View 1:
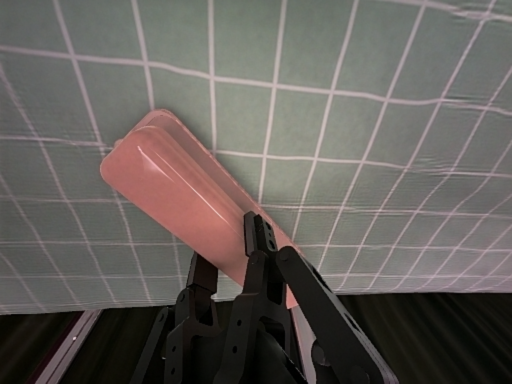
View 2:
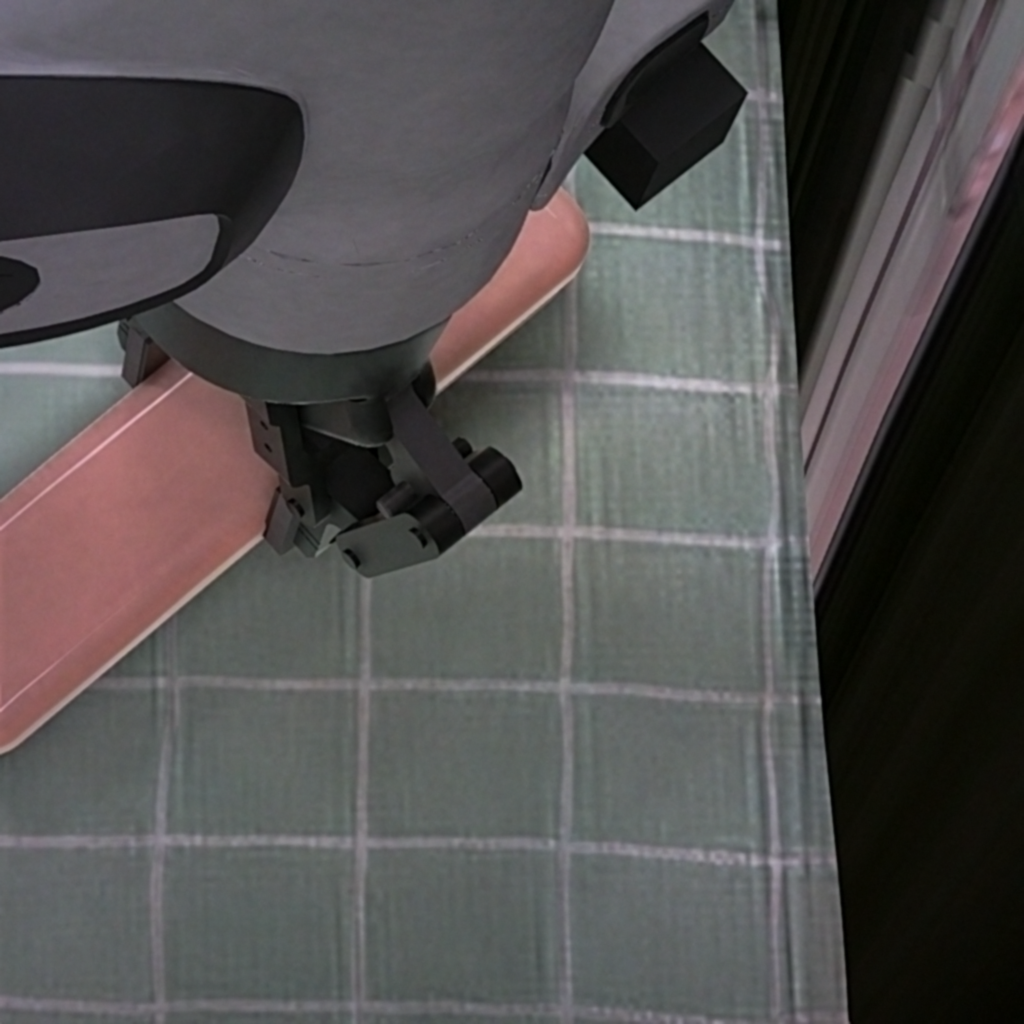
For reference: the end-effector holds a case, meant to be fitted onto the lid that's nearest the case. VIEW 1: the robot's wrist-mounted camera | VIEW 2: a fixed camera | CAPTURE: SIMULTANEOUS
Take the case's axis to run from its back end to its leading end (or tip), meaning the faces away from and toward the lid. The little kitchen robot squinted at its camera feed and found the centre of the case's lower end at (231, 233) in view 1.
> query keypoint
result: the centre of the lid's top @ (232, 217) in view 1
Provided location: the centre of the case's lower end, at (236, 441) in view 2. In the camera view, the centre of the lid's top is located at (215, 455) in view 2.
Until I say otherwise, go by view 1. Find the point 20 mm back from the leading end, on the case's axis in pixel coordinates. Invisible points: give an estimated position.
(228, 251)
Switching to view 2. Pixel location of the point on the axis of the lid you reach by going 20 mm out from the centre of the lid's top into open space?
(212, 429)
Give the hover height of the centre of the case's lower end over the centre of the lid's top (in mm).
13 mm
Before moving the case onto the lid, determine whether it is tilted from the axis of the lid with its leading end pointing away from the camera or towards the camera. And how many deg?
away, 3.8°
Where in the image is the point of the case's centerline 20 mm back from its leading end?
(234, 420)
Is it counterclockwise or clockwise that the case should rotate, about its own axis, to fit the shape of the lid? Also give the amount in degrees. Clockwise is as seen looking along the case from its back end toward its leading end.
counterclockwise, 0.2°
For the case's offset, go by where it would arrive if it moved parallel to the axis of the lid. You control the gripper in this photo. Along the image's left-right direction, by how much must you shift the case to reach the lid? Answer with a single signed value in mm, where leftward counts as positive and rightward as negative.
+5 mm
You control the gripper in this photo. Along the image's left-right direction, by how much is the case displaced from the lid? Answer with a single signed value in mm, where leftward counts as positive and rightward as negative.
-5 mm
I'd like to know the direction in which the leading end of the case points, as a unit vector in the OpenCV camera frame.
[-0.04, 0.22, 0.97]
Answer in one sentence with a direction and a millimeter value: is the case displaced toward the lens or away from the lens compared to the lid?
It is displaced 1 mm toward the lens.
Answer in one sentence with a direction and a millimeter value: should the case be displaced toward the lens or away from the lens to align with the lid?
It should be displaced 1 mm away from the lens.
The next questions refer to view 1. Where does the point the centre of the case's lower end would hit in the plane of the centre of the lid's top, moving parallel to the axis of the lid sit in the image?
(231, 222)
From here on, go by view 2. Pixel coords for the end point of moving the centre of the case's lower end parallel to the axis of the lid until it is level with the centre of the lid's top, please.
(238, 457)
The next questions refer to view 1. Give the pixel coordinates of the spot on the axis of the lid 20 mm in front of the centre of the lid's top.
(231, 233)
